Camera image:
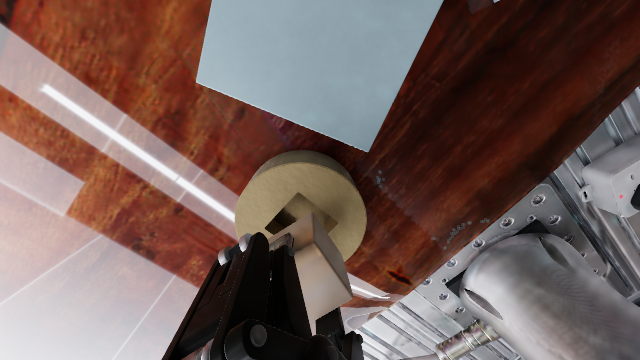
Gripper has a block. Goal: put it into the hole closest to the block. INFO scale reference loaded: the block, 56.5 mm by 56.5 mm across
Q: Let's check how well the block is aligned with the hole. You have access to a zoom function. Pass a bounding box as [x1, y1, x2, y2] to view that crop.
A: [190, 130, 400, 340]
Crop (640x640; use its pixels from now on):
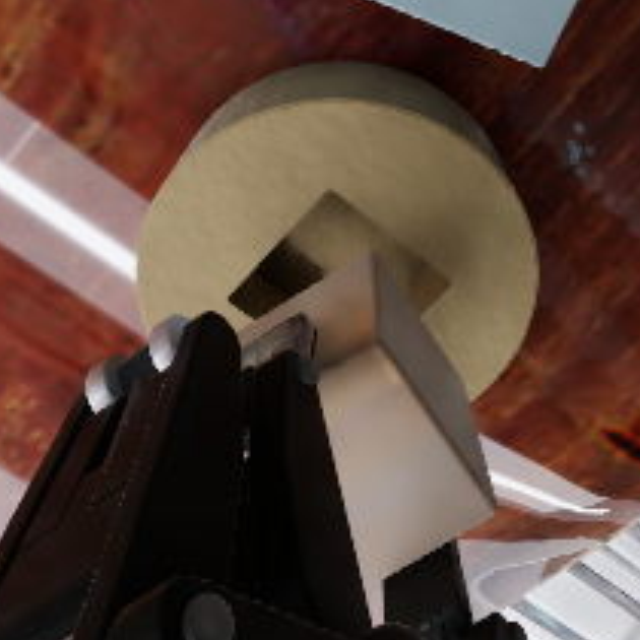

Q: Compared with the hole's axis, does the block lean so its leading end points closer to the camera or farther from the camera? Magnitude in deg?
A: Farther, 9°

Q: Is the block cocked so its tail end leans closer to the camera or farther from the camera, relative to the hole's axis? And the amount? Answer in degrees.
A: Closer, 9°

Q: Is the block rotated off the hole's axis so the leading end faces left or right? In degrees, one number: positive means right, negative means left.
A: 0

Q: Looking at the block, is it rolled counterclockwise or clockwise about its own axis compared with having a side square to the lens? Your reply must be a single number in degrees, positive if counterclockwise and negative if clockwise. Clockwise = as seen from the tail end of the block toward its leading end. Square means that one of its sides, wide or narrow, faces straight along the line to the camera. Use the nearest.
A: 34

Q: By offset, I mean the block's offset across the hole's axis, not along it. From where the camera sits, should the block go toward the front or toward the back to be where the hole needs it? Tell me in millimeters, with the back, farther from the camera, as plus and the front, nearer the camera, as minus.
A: -8.8 mm

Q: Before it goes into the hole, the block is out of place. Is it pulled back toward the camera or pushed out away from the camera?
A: Pushed out

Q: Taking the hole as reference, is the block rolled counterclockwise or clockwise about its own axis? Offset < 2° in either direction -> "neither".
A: Clockwise

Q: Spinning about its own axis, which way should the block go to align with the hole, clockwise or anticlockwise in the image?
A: It should go anticlockwise.
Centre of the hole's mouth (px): (340, 291)
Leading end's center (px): (346, 360)
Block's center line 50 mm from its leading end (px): (343, 463)
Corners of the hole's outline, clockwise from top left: (329, 187), (454, 283), (349, 384), (225, 300)
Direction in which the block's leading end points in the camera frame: [-0.06, -0.22, 0.97]
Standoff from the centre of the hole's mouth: 26.4 mm
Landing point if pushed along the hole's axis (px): (348, 313)
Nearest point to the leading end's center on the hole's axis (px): (337, 337)
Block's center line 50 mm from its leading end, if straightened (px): (341, 488)
